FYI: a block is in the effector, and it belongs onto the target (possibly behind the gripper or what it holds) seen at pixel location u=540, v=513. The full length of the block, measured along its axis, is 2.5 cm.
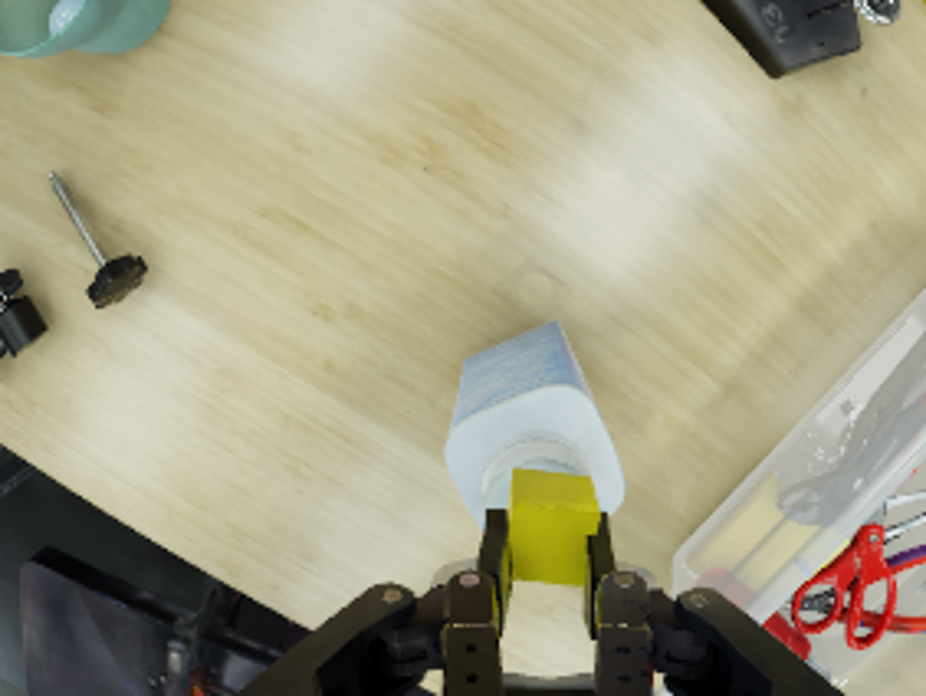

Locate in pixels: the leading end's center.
(546, 506)
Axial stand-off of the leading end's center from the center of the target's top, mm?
3.0 mm
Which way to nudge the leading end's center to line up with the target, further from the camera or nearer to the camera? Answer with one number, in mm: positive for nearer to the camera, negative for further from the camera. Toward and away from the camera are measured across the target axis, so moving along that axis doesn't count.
-3.7
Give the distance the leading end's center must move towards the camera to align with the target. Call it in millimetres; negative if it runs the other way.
-3.7
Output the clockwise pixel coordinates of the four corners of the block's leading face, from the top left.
(512, 466), (591, 476), (577, 544), (502, 536)
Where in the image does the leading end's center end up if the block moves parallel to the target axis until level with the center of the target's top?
(545, 502)
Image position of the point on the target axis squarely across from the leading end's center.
(540, 517)
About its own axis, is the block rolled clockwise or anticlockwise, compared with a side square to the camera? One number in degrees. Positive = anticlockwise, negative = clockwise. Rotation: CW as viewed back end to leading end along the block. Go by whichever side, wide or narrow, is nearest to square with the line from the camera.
-14
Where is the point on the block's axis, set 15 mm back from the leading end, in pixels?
(548, 529)
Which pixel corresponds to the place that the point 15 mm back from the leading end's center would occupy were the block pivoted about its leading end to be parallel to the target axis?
(548, 530)
